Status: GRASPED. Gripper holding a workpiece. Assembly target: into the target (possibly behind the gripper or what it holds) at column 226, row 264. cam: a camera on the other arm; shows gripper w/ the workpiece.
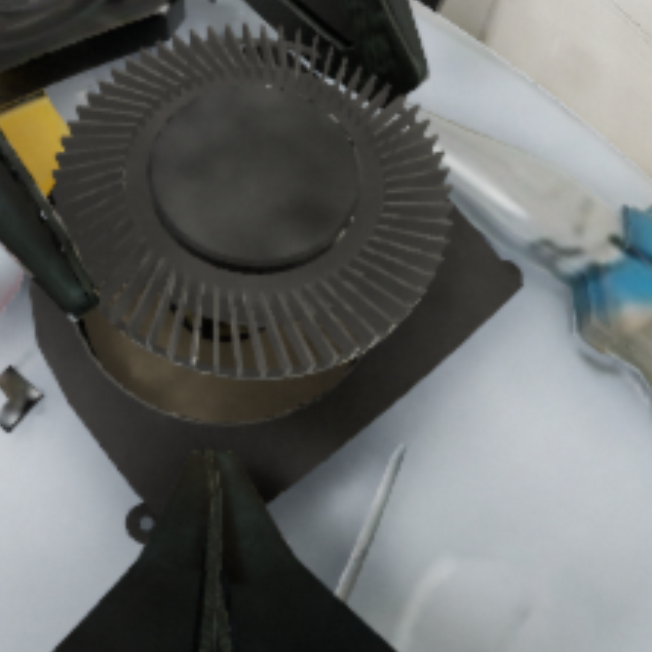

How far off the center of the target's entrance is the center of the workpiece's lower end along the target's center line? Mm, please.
28.4 mm
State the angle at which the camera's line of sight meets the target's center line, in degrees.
26°
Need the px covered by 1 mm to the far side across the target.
4.7
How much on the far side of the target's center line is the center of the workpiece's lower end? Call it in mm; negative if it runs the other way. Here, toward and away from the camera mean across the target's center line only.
-0.1
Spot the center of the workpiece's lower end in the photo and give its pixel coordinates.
(253, 183)
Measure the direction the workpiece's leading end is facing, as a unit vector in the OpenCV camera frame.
[0.06, 0.38, 0.92]
